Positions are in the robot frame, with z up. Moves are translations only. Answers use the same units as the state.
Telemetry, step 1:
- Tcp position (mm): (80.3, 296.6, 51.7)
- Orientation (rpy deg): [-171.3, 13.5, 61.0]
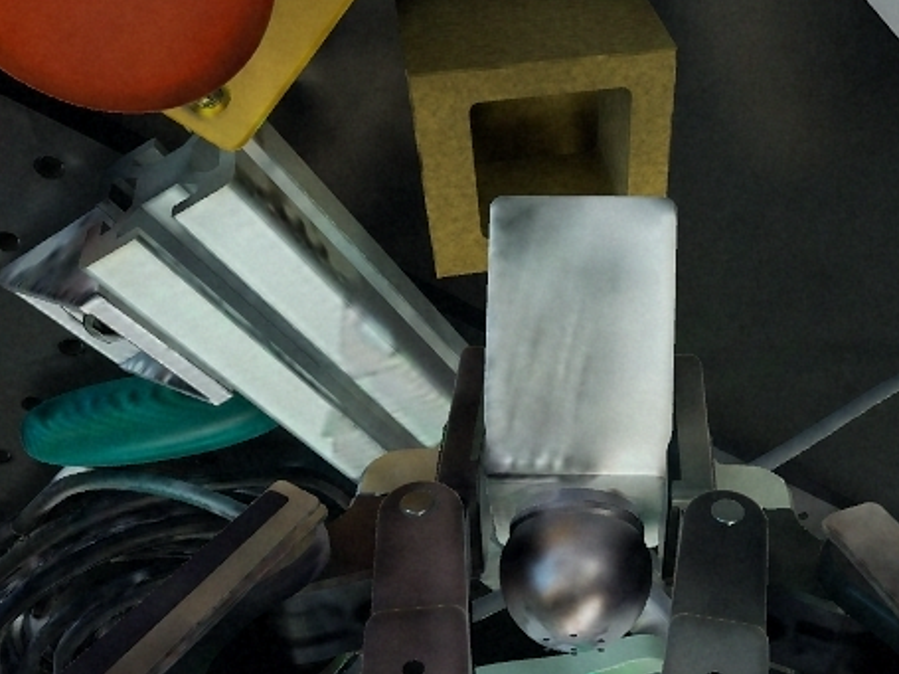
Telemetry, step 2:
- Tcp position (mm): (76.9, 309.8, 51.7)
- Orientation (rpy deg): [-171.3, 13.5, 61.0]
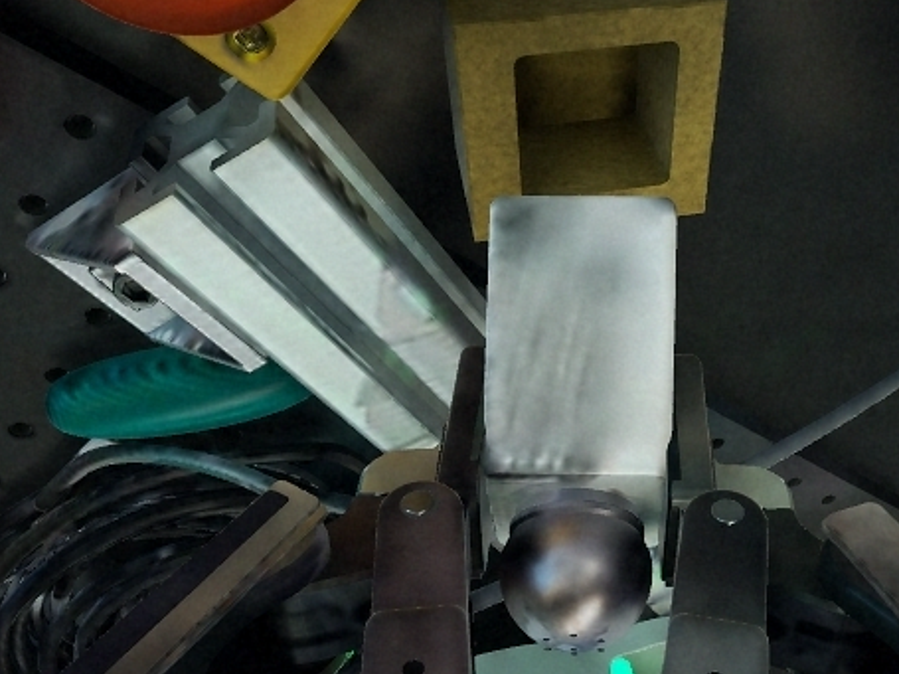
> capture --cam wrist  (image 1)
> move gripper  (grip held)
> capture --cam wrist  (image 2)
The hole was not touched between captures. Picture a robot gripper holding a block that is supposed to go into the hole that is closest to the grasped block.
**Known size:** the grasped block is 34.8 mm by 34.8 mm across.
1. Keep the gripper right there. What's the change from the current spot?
(0.0, 0.0, 0.0)

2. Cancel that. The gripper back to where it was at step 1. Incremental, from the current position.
(3.4, -13.2, 0.0)
